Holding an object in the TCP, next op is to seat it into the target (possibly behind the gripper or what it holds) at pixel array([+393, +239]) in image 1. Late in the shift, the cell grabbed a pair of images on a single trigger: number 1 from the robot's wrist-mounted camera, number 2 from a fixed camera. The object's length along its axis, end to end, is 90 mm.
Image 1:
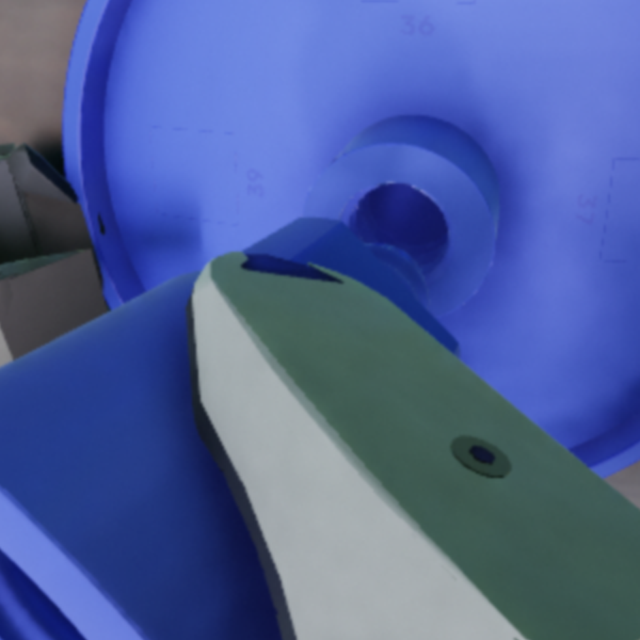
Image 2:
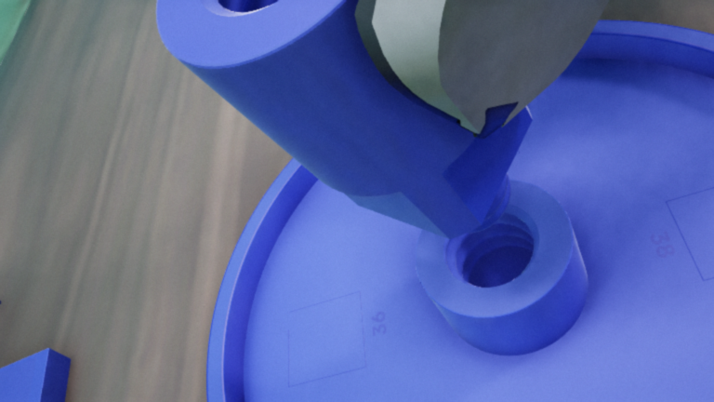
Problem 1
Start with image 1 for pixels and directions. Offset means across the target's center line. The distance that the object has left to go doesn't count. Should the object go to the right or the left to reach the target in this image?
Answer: The left
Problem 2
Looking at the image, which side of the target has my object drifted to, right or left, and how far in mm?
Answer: Right, 2.0 mm
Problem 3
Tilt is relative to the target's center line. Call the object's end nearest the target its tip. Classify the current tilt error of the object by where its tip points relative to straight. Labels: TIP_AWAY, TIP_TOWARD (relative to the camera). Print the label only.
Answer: TIP_AWAY
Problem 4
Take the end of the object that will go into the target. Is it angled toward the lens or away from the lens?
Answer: Away from the lens
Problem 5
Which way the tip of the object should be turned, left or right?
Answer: It should be turned to the left.
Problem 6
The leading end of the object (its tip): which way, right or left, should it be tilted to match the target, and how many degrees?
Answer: Left, 9°
